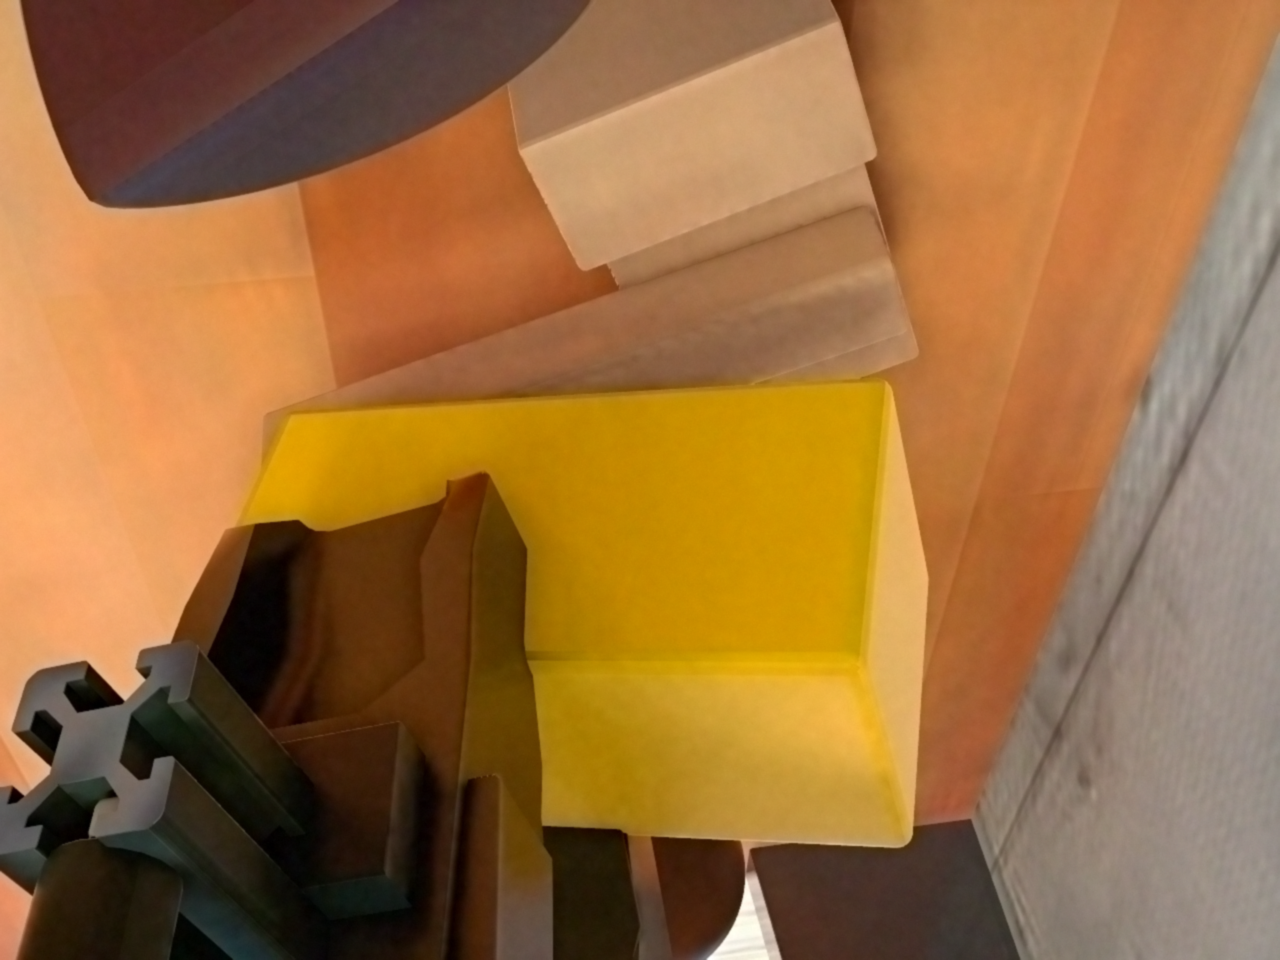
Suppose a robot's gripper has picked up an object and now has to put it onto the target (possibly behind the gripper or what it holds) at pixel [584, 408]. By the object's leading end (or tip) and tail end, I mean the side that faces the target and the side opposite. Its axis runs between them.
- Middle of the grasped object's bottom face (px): (609, 492)
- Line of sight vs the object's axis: 53°
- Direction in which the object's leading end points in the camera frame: [0.18, -0.77, 0.62]
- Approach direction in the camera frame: [-0.15, -0.73, 0.67]
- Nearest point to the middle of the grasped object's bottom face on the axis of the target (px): (600, 493)
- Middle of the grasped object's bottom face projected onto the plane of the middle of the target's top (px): (593, 407)
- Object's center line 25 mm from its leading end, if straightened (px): (649, 704)
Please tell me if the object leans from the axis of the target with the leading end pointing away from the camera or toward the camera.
Toward
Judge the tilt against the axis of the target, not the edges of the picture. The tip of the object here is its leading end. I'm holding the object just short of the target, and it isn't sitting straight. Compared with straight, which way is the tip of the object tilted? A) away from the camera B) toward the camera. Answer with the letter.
B
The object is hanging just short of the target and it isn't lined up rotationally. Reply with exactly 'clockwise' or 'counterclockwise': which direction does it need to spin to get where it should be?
counterclockwise
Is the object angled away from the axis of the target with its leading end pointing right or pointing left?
Right
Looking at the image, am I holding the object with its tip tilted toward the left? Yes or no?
No
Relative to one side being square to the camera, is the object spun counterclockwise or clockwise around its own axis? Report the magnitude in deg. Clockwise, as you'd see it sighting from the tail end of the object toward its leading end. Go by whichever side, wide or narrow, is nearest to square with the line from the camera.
Counterclockwise, 25°
